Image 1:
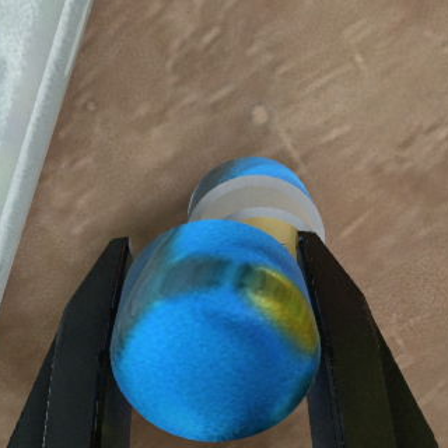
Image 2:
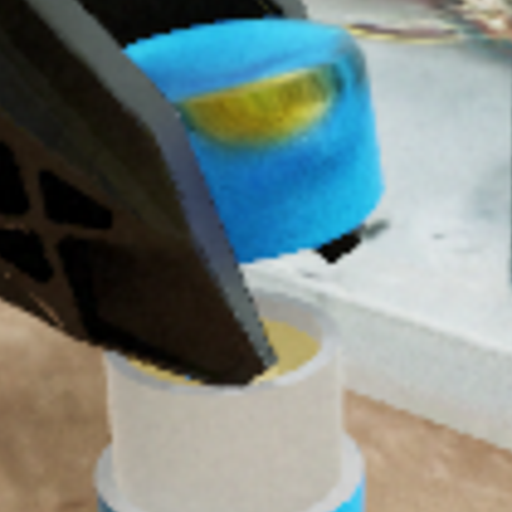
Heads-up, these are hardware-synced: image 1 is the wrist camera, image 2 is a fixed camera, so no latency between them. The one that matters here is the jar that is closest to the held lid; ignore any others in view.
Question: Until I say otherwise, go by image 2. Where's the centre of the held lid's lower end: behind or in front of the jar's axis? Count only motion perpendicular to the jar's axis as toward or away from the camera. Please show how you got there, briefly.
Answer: Image 2: leading end at [241, 212], jar at [222, 338]
Image 1: leading end at [214, 299], jar at [260, 271]
Let g be the gap along the axis, d the offset away from image 2's camera, and s the offset to the right in image 2
s ≈ 2.8 mm
In image 2 it looks 14.4 mm out along the axis: 0.89 g + 0.45 d = 14.4
In image 1 it looks -9.2 mm across the axis (right is positive): -0.98 d - 0.19 s = -9.2
Solving: g = 11.7 mm, d = 8.8 mm
=> Behind
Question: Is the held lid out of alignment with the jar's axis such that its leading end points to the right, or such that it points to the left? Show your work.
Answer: Leading end at [241, 212]
10 mm back along its center line: [227, 131]
If it were straight, that would be at [238, 131]
The difference has a component of 10.6 px to the left
At about 8.91 px/mm, that's 10.6 / 8.91 = 1.2 mm
Its rear end leans asin(1.2 / 10) = 7° that way, so its leading end points to the right
=> Right
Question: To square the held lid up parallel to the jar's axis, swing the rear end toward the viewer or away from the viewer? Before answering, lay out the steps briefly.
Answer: Leading end at [241, 212]
10 mm back along its center line: [227, 131]
If it were straight, that would be at [238, 131]
The difference has a component of 1.3 px away from the viewer
At about 3.1 px/mm, that's 1.3 / 3.1 = 0.4 mm
Its rear end leans asin(0.4 / 10) = 2° that way, so its leading end points toward the viewer
=> Toward
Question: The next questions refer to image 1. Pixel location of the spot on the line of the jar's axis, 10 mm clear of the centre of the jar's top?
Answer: [264, 292]
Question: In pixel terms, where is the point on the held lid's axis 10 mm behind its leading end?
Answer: [215, 332]
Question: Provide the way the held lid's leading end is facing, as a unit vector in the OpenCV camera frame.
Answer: [0.00, -0.38, 0.92]
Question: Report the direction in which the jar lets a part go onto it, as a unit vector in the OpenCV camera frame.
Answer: [0.00, -0.27, 0.96]
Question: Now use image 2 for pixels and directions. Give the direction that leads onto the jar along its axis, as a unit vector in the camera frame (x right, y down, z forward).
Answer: [0.03, 0.81, 0.58]
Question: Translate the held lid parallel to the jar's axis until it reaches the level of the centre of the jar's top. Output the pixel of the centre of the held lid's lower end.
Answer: [245, 304]
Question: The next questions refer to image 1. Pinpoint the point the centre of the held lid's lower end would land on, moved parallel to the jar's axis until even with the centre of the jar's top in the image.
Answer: [214, 275]
